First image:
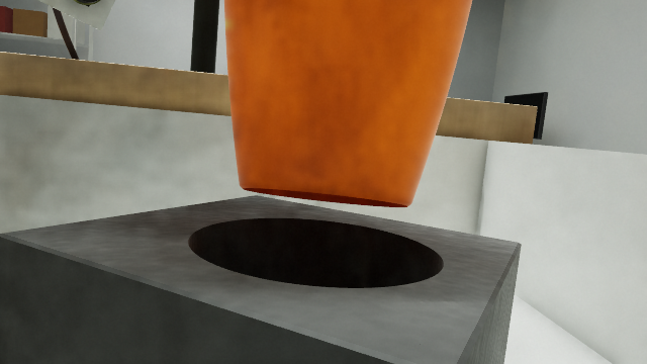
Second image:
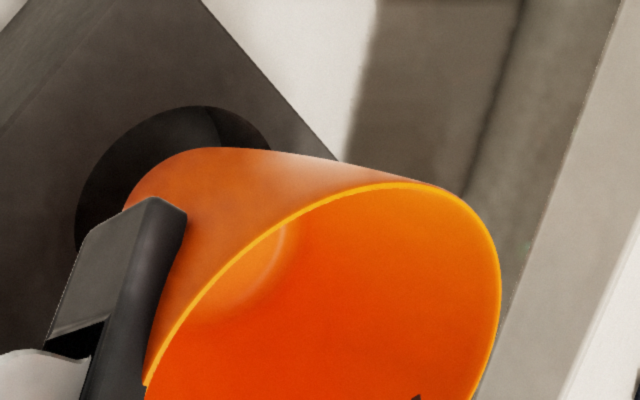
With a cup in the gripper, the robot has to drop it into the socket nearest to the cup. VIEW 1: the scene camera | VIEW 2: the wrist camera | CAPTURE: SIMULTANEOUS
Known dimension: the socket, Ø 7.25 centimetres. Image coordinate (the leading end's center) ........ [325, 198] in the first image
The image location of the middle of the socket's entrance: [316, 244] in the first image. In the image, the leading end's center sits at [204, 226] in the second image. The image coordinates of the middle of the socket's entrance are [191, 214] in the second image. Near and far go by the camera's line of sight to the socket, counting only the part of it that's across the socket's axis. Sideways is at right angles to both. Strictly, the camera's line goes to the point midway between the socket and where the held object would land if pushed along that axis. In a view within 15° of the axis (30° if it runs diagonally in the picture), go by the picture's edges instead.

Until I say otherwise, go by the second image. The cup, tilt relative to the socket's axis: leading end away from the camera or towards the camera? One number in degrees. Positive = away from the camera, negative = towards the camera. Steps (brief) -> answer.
If it were straight, the cup would be seen about 40° from end-on
It's seen about 30° from end-on
Its tail end leans 40 - 30 = 10° towards the camera, so its leading end points away from the camera
So: +10
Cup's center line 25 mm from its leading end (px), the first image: [333, 115]
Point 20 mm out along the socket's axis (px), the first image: [323, 176]
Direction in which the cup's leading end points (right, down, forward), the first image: [-0.10, 0.99, -0.08]
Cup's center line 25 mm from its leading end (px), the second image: [236, 261]
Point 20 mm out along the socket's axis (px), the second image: [223, 239]
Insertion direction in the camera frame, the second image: [-0.67, -0.36, 0.65]
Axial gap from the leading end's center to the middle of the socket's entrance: 13.3 mm
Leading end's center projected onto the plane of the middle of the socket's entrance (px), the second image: [183, 210]
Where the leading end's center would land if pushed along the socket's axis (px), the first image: [320, 242]
